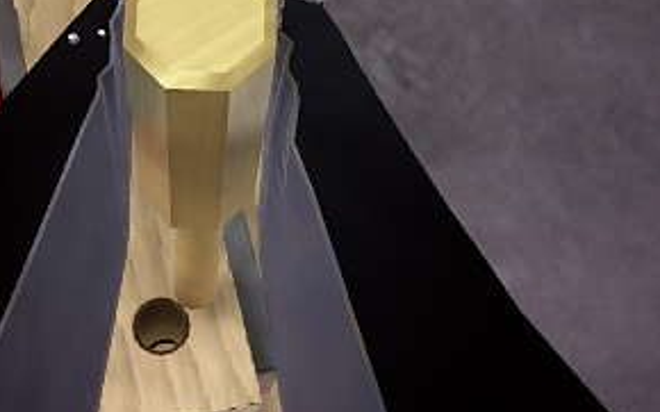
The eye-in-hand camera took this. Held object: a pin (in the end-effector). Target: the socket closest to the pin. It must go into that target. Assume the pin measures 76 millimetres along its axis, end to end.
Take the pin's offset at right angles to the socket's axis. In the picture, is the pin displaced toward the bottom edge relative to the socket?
No

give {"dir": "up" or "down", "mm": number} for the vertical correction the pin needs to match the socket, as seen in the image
{"dir": "down", "mm": 4.6}

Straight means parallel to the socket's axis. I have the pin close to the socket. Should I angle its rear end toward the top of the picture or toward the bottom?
Bottom

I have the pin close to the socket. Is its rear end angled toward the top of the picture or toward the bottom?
Top

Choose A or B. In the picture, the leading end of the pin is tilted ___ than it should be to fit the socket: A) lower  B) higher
A

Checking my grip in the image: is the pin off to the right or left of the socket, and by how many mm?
Right, 4.4 mm
